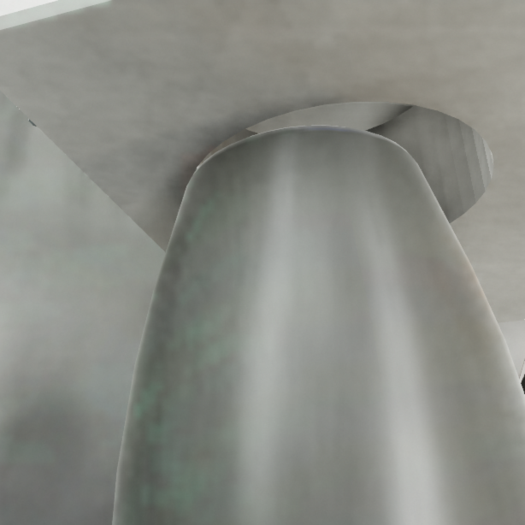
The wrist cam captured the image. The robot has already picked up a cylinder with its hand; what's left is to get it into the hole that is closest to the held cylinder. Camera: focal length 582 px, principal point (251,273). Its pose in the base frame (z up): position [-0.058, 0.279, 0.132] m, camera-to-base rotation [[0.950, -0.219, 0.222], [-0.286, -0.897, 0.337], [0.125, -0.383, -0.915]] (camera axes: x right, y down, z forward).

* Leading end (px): (300,181)
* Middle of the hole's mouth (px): (336,198)
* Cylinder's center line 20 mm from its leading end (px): (314,360)
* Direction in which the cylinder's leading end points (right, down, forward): [-0.04, -0.94, 0.33]
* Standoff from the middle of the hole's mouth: 2 mm
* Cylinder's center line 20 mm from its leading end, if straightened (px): (313,357)
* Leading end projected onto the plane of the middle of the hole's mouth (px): (299,162)
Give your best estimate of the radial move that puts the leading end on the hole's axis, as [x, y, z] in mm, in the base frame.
[6.1, -1.6, -7.6]
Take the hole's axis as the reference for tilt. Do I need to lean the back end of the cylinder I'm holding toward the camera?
Yes.
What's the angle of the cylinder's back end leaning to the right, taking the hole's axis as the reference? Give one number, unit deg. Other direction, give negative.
0
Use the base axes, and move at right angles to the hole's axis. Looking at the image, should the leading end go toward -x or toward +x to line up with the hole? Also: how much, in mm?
6 mm +x
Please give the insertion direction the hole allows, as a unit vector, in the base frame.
[0.26, 0.97, 0.00]
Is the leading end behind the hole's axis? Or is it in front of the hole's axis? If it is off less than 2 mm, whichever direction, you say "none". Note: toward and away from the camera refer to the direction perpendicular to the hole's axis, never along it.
In front
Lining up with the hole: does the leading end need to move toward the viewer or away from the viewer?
Away
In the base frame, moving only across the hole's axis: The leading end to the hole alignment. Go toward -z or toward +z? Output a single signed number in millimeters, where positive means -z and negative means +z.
8
